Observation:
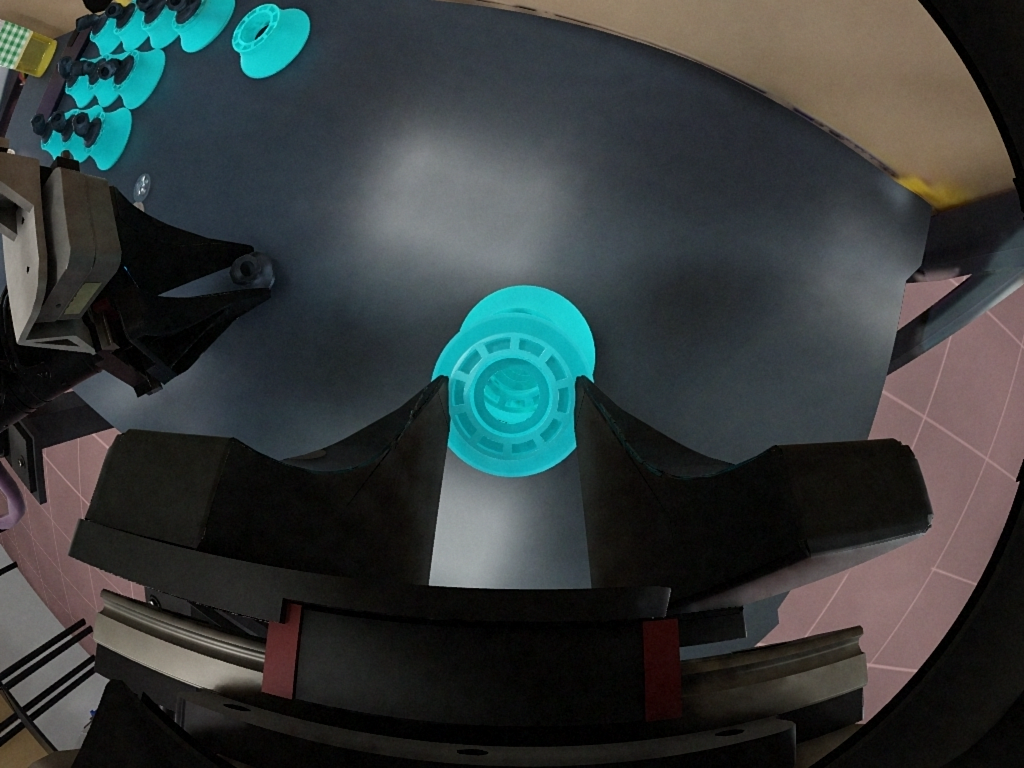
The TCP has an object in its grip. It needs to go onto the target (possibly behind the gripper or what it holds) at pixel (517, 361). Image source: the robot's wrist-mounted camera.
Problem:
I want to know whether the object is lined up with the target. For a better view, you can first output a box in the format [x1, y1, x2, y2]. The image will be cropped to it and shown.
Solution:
[390, 270, 640, 520]
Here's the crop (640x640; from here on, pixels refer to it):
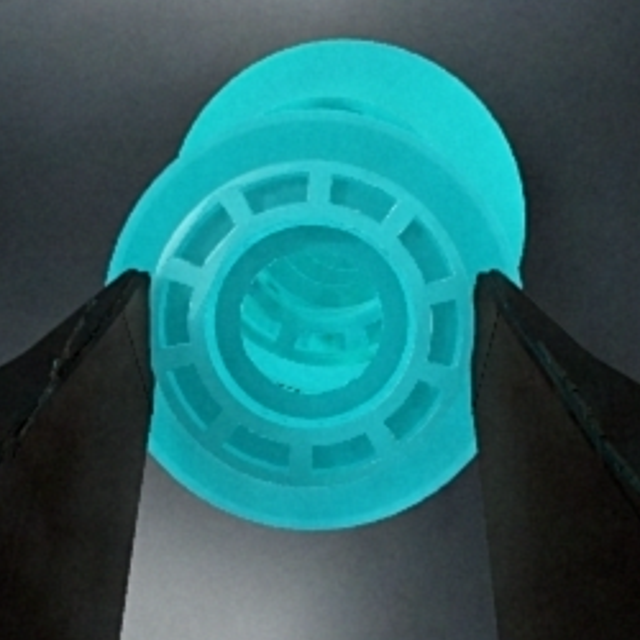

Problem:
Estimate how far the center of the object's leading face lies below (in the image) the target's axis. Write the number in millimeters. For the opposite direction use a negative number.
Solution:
12.2

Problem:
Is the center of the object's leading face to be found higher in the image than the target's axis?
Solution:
no

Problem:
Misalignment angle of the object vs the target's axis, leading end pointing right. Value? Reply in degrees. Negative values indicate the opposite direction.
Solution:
-7

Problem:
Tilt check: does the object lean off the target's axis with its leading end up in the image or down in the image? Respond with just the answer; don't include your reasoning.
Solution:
down

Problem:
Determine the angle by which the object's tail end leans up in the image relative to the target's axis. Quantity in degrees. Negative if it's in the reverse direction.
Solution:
8

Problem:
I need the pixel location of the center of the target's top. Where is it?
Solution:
[326, 234]

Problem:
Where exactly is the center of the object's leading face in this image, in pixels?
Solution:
[313, 319]

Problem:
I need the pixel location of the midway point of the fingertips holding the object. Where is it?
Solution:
[310, 259]

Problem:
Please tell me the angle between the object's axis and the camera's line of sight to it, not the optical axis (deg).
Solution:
2

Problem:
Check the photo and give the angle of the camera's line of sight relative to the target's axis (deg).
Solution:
9

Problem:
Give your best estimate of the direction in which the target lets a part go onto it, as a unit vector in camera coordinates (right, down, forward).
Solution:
[0.13, -0.14, 0.98]

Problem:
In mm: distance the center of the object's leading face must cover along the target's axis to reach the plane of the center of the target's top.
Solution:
Hard to tell from nearly end-on: about 0 to 16 mm. A look from the side would settle it.

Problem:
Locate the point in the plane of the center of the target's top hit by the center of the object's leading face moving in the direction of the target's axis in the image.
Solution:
[319, 312]

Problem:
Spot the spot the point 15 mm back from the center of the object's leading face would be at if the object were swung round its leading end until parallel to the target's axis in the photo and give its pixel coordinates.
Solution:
[298, 338]

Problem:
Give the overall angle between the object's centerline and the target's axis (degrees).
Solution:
11
